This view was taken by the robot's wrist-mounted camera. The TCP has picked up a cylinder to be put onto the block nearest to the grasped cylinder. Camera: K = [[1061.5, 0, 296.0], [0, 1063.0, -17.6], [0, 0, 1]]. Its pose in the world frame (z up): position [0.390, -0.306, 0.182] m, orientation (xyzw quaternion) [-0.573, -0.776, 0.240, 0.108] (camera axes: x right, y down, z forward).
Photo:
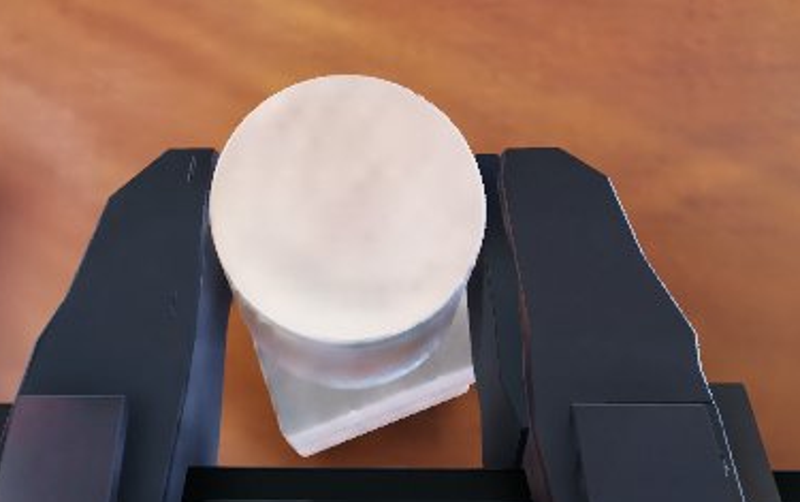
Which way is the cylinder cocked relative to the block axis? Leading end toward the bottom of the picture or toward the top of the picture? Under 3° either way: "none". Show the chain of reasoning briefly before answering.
Leading end at [346, 270]
20 mm back along its center line: [346, 225]
If it were straight, that would be at [335, 224]
The difference has a component of 0.6 px toward the bottom of the picture
At about 8.46 px/mm, that's 0.6 / 8.46 = 0.1 mm
Its upper end leans asin(0.1 / 20) = 0° that way
Answer: none
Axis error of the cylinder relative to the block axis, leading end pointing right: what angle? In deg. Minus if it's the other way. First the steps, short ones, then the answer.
Leading end at [346, 270]
20 mm back along its center line: [346, 225]
If it were straight, that would be at [335, 224]
The difference has a component of 11.3 px right
At about 8.6 px/mm, that's 11.3 / 8.6 = 1.3 mm
Its upper end leans asin(1.3 / 20) = 4° that way, so its leading end points left
Answer: -4
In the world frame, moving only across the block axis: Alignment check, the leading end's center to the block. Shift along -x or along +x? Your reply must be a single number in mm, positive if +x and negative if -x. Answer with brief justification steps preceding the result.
Move right ≈ 0.3 mm, along [-0.32, 0.95, 0.00]
Move toward the bottom of the picture ≈ 0.3 mm, along [0.95, 0.32, 0.00]
x: 0.3 × -0.32 + 0.3 × 0.95 = 0.2 mm
Answer: 0.2
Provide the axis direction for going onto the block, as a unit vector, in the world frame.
[0.00, 0.00, -1.00]
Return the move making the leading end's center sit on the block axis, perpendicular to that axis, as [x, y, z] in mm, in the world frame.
[0.2, 0.3, 0.0]
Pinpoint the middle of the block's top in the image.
[354, 293]
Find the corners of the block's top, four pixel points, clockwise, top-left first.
[218, 236], [416, 161], [501, 355], [283, 442]
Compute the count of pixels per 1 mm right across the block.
7.1
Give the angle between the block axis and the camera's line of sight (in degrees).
14°
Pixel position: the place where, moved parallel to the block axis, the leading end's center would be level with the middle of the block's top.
[352, 291]
